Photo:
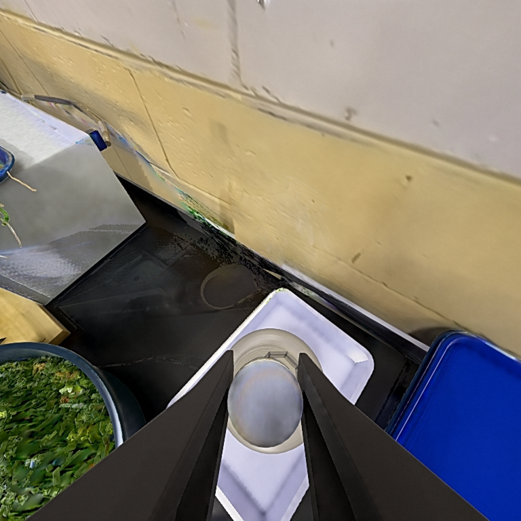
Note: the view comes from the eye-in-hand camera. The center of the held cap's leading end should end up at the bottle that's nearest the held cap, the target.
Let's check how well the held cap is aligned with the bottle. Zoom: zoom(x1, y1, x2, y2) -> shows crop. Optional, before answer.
zoom(180, 340, 330, 490)
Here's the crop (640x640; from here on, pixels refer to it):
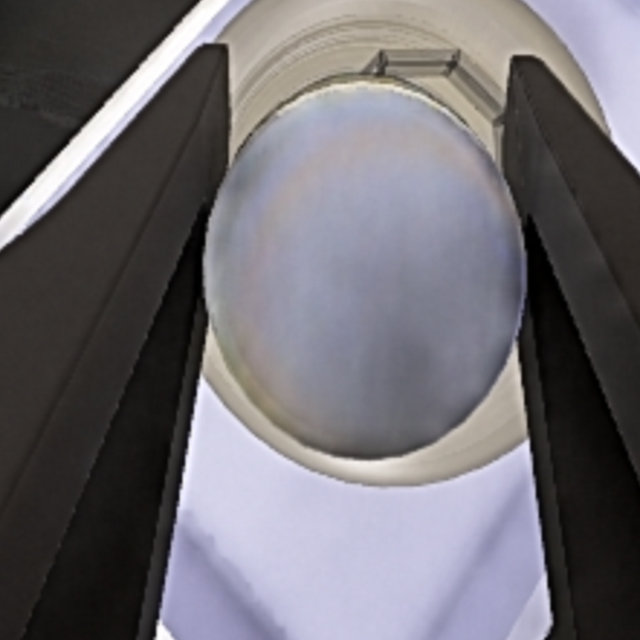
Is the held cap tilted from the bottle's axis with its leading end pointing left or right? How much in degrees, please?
right, 1°
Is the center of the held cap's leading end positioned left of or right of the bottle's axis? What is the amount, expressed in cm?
left, 0.77 cm
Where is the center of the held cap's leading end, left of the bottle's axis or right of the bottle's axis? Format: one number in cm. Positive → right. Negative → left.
-0.77
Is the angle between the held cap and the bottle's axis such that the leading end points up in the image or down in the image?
up
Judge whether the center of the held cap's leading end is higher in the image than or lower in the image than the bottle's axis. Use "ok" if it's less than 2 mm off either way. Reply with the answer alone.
lower
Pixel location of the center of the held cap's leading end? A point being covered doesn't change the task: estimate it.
[363, 241]
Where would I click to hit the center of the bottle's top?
[424, 154]
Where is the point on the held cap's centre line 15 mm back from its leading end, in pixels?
[364, 255]
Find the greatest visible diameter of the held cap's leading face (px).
355 px
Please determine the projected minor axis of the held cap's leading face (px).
303 px
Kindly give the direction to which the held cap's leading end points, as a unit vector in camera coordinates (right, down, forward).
[0.01, 0.45, 0.89]
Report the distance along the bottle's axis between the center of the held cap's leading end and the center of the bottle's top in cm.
Unclear when looking along the axis: roughly 0.20 to 1.60 cm. A side view would settle it.
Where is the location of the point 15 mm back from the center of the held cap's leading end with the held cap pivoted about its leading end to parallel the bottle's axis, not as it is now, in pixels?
[367, 242]
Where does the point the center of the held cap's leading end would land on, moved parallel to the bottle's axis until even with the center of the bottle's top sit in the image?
[361, 241]
